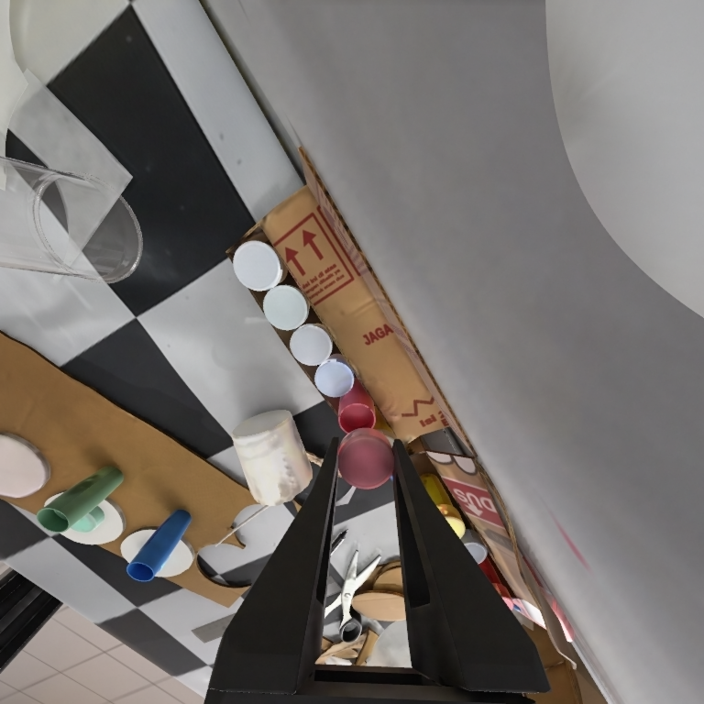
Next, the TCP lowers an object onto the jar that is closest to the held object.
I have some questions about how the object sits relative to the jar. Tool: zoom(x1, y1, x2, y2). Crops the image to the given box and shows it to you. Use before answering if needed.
zoom(270, 350, 410, 490)
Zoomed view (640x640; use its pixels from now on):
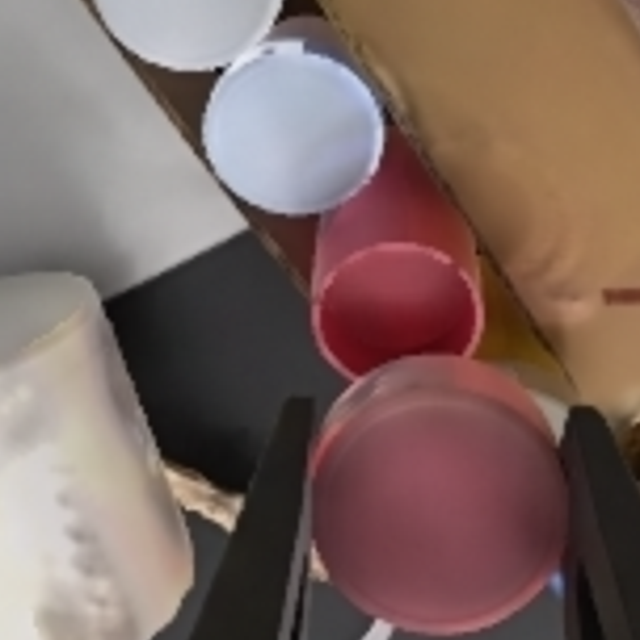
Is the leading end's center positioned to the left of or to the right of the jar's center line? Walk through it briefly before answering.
Leading end at (436, 472), jar at (397, 318)
Gap along the axis ≈ 28.2 mm
Pushed straight on, it lands at (425, 339)
Its miss has a component of 26.5 px to the right
Scale that way ≈ 6.81 px/mm
Offset = 26.5 / 6.81 = 3.9 mm
Answer: right
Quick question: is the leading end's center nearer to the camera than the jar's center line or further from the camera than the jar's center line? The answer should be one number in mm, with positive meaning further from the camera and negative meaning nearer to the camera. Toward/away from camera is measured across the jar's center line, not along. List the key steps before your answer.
Leading end at (436, 472), jar at (397, 318)
Gap along the axis ≈ 28.2 mm
Pushed straight on, it lands at (425, 339)
Its miss has a component of 21.8 px further from the camera
Scale that way ≈ 5.92 px/mm
Offset = 21.8 / 5.92 = 3.7 mm
Answer: 3.7
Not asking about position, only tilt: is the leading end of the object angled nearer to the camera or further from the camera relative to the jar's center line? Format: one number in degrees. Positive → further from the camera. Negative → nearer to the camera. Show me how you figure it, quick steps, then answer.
Leading end at (436, 472)
10 mm back along its center line: (439, 518)
If it were straight, that would be at (441, 533)
The difference has a component of 14.0 px nearer to the camera
At about 7.24 px/mm, that's 14.0 / 7.24 = 1.9 mm
Its rear end leans asin(1.9 / 10) = 11° that way, so its leading end points further from the camera
Answer: 11
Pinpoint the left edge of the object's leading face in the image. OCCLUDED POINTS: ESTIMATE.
(312, 477)
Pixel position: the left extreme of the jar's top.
(312, 323)
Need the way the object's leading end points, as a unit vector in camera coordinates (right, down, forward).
[0.02, -0.09, 1.00]
